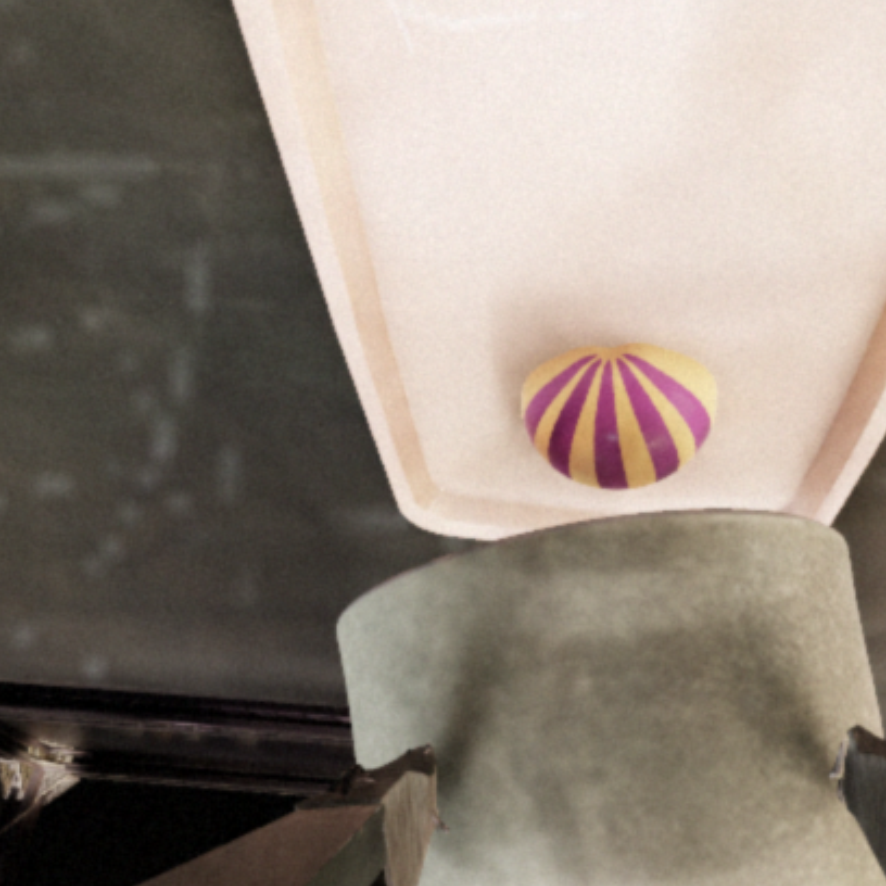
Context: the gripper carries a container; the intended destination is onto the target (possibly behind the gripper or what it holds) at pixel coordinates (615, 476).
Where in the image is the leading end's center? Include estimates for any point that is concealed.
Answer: (593, 598)
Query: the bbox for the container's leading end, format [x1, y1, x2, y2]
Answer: [339, 503, 843, 656]
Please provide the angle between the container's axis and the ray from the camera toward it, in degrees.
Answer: 75.8°
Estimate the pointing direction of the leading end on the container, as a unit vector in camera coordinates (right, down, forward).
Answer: [-0.14, -0.94, 0.32]
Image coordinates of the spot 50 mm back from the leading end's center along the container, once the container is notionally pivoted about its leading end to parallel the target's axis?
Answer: (580, 801)
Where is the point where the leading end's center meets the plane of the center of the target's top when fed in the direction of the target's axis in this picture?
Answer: (601, 471)
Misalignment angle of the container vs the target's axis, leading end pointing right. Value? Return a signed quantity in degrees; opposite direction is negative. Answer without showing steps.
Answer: -12.6
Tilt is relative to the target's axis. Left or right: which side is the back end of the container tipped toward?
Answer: Right
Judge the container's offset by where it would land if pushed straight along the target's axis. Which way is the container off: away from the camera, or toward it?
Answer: toward
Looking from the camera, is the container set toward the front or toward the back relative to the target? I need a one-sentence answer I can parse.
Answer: It is set toward the front.
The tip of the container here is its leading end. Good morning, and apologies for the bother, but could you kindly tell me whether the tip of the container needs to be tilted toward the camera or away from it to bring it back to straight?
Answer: Away
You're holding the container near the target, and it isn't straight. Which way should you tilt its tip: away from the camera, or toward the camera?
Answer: away
